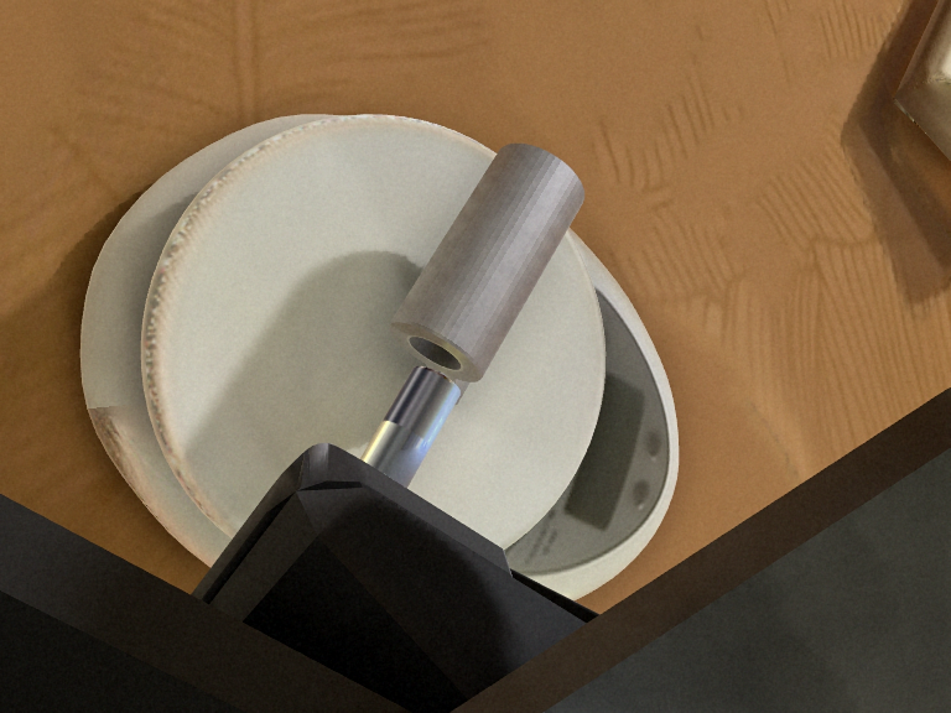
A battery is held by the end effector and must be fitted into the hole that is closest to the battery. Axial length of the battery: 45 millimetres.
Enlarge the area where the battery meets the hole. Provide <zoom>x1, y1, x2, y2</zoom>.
<zoom>350, 260, 610, 520</zoom>
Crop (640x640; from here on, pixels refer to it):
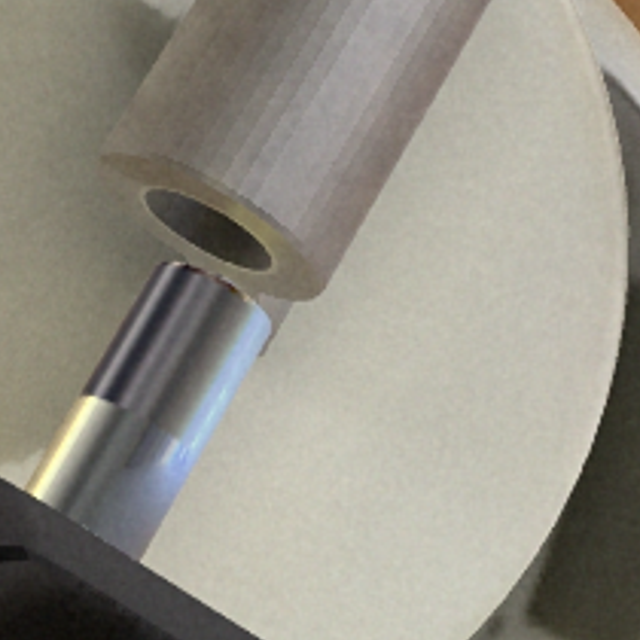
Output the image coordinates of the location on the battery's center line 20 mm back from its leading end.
(85, 514)
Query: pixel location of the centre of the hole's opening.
(207, 229)
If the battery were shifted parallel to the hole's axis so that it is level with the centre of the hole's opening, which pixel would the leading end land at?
(255, 222)
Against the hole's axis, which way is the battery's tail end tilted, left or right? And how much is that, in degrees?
Right, 1 degree
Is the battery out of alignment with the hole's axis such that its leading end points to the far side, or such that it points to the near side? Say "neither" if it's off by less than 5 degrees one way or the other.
neither
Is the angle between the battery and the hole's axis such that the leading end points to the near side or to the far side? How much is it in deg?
Far side, 1 degree
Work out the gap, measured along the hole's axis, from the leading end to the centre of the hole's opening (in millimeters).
5.4 mm
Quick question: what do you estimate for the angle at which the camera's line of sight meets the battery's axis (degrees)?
74 degrees
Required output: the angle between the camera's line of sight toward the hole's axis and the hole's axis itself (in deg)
74 degrees
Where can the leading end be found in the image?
(220, 281)
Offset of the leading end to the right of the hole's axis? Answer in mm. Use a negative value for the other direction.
3.0
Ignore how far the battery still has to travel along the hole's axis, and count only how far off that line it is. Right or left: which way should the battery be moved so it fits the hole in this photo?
left
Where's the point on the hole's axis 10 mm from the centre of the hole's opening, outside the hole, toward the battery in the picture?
(143, 334)
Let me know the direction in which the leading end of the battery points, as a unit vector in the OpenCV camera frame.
[0.47, -0.83, 0.31]
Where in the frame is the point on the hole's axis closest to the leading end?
(173, 285)
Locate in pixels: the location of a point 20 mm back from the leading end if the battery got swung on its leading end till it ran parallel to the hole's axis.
(82, 513)
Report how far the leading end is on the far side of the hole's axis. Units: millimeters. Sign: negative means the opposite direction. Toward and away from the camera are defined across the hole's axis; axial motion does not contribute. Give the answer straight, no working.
-8.3
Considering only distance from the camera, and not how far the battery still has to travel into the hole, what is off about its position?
It is too close to the camera
